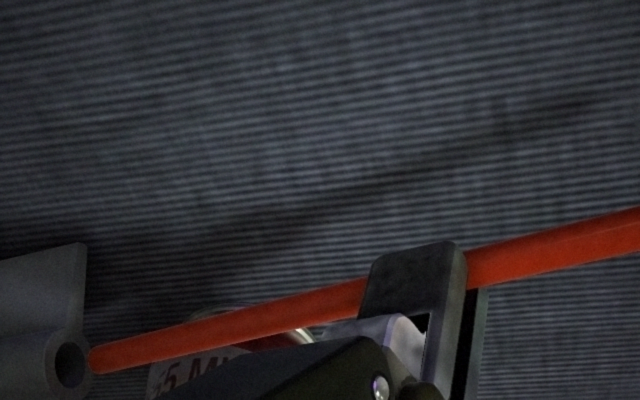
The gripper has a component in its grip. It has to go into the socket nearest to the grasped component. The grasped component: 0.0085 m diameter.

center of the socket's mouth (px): (70, 365)
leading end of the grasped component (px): (98, 360)
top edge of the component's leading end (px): (96, 346)
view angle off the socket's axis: 52 degrees
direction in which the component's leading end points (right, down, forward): [-0.83, 0.28, 0.48]

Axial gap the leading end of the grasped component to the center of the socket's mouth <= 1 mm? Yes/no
no
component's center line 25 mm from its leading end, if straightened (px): (170, 347)

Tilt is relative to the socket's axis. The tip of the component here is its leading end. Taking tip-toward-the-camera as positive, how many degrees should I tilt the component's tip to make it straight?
13 degrees

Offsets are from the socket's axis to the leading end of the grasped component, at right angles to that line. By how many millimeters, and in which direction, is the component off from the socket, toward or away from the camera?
2.2 mm away from the camera

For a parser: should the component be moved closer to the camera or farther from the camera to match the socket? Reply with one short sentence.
It should be moved closer to the camera.

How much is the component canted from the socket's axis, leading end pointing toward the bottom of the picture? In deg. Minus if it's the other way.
2

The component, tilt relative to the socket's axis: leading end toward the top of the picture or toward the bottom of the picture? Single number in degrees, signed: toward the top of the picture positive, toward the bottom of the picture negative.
-2
